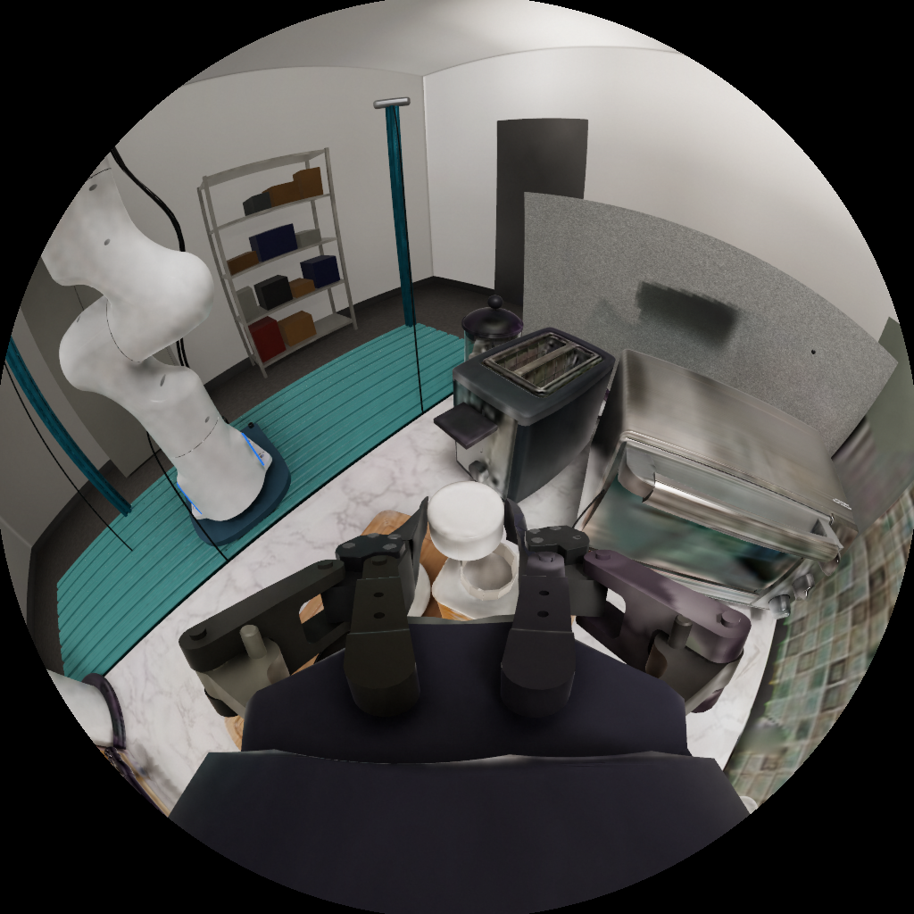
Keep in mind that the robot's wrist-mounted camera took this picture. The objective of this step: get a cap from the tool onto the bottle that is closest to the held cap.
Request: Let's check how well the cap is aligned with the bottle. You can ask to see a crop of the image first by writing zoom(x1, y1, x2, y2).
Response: zoom(410, 490, 580, 660)
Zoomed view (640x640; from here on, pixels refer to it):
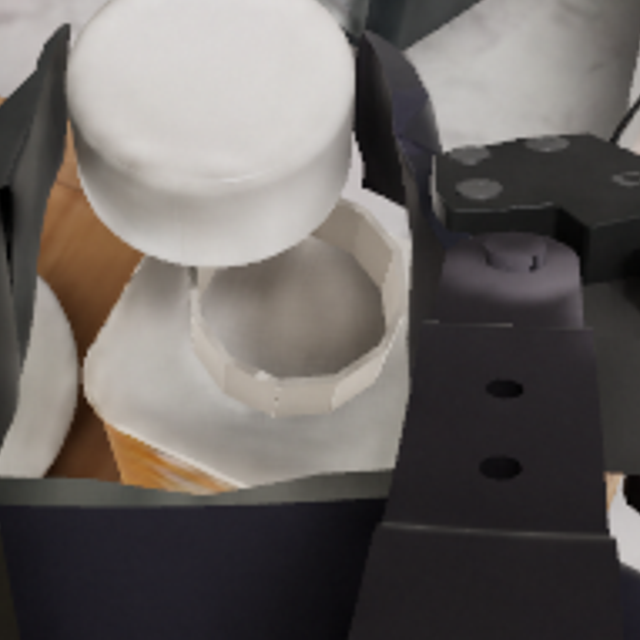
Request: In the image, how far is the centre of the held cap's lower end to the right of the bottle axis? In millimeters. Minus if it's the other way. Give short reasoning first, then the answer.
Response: Lower end at [214, 153], bottle at [298, 283]
Gap along the axis ≈ 23.1 mm
Pushed straight on, it lands at [214, 218]
Its miss has a component of 89.2 px to the left
Scale that way ≈ 5.95 px/mm
Offset = 89.2 / 5.95 = 15.0 mm
Final answer: -15.0
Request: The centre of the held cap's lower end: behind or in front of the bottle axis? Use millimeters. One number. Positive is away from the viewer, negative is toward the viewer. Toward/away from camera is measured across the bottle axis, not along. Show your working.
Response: Lower end at [214, 153], bottle at [298, 283]
Gap along the axis ≈ 23.1 mm
Pushed straight on, it lands at [214, 218]
Its miss has a component of 59.6 px away from the viewer
Scale that way ≈ 5.38 px/mm
Offset = 59.6 / 5.38 = 11.1 mm
Final answer: 11.1
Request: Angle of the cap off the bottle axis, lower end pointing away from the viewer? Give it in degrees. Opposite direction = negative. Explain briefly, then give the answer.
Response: Lower end at [214, 153]
20 mm back along its center line: [212, 70]
If it were straight, that would be at [214, 84]
The difference has a component of 14.9 px away from the viewer
At about 6.0 px/mm, that's 14.9 / 6.0 = 2.5 mm
Its top leans asin(2.5 / 20) = 7° that way, so its lower end points toward the viewer
Final answer: -7
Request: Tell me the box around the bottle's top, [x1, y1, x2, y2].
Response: [189, 187, 408, 387]
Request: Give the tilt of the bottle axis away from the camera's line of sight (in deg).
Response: 23
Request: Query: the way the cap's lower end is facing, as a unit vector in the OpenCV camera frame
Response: [0.04, 0.76, 0.65]
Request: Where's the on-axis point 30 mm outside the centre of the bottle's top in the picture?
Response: [311, 204]
